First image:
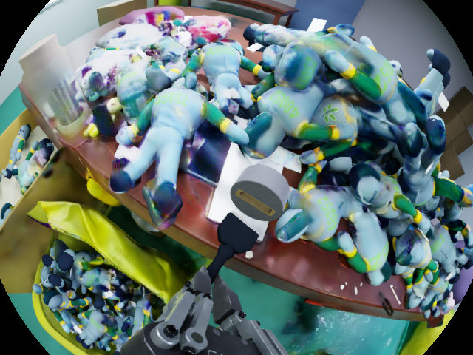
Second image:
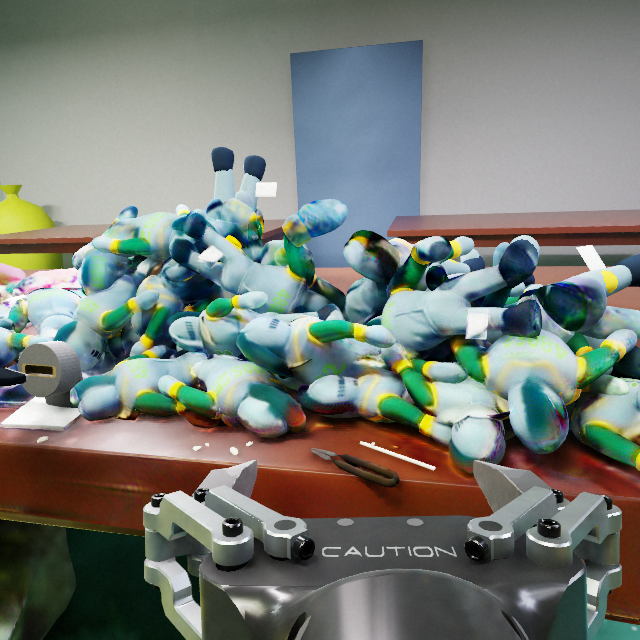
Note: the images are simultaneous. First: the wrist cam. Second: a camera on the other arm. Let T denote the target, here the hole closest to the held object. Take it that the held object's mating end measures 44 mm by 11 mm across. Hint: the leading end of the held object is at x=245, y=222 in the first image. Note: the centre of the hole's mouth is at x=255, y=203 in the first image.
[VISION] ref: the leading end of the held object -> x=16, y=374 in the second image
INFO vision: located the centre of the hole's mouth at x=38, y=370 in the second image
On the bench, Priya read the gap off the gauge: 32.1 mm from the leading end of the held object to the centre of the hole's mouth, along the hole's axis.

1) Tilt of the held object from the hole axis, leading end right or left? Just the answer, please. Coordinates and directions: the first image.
Right
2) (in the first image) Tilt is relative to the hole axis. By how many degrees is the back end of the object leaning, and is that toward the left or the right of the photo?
4°, toward the left.
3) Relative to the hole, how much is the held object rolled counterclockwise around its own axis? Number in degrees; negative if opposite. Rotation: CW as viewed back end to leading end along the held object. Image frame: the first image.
-8
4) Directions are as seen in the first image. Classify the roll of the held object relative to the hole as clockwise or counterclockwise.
Clockwise
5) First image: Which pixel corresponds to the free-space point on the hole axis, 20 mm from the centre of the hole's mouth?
x=249, y=214
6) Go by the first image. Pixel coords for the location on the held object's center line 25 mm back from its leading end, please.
x=234, y=238
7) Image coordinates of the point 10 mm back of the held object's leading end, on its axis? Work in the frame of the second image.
x=9, y=375
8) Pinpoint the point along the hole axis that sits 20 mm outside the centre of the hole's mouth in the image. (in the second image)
x=25, y=373
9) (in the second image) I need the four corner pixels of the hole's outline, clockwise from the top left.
x=25, y=364, x=52, y=366, x=52, y=376, x=25, y=374
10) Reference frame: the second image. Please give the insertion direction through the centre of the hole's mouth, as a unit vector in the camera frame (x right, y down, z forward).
[0.28, -0.05, 0.96]
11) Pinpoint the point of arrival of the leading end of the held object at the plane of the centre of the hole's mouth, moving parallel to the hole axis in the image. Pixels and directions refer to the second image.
x=38, y=370
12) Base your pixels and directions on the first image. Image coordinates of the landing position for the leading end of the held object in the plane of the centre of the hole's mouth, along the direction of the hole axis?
x=255, y=203
